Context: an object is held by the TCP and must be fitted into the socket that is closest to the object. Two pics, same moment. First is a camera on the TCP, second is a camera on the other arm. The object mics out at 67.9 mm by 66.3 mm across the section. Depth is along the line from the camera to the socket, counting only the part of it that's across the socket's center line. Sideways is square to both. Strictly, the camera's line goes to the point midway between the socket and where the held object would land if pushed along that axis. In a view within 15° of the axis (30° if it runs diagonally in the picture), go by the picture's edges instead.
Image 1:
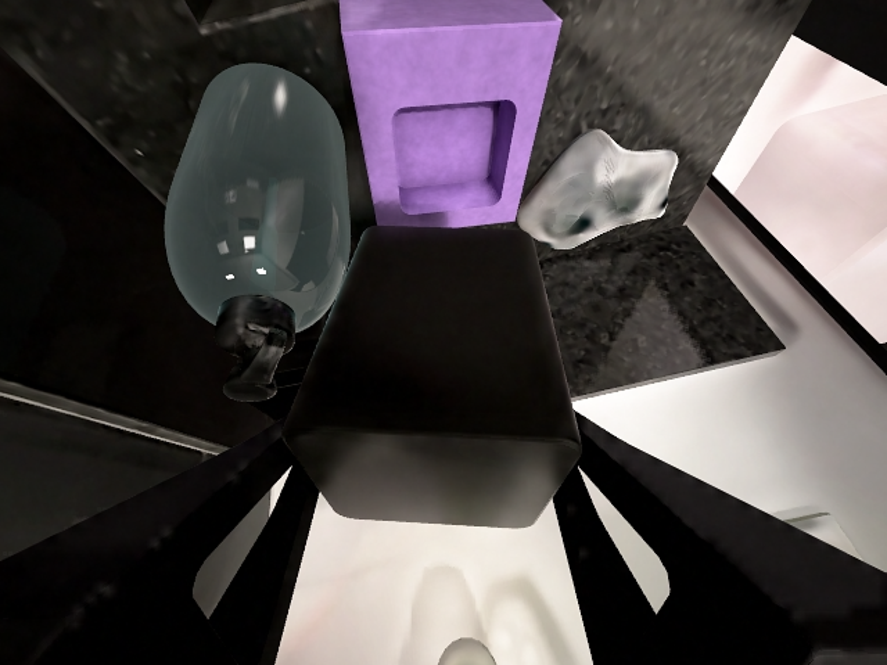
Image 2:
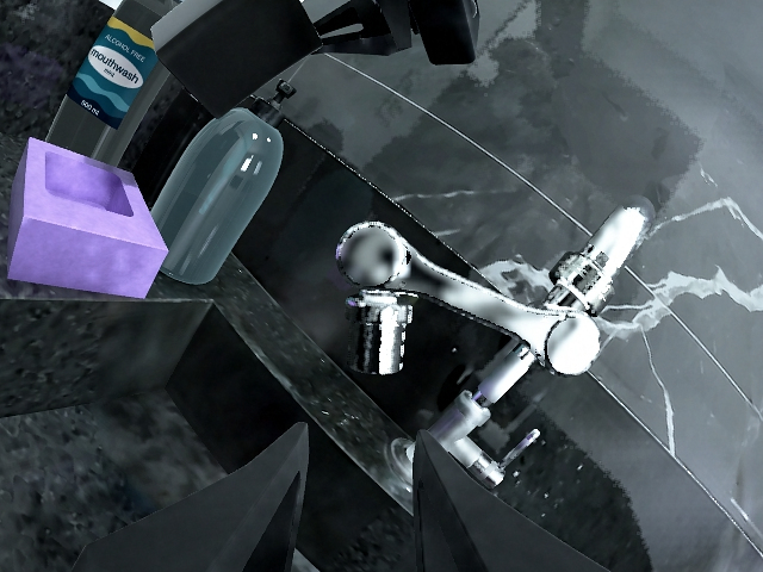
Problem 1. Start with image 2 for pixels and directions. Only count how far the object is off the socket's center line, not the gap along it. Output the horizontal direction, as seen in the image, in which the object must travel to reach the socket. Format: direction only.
left

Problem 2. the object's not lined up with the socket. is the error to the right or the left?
to the right

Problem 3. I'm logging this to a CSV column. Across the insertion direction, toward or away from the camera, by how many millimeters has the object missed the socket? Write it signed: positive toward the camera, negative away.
-7.3

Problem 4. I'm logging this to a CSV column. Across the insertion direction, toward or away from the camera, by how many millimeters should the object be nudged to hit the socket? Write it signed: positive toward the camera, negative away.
7.3

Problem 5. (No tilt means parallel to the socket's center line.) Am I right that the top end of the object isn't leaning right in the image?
No

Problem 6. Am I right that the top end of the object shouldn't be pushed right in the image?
Yes
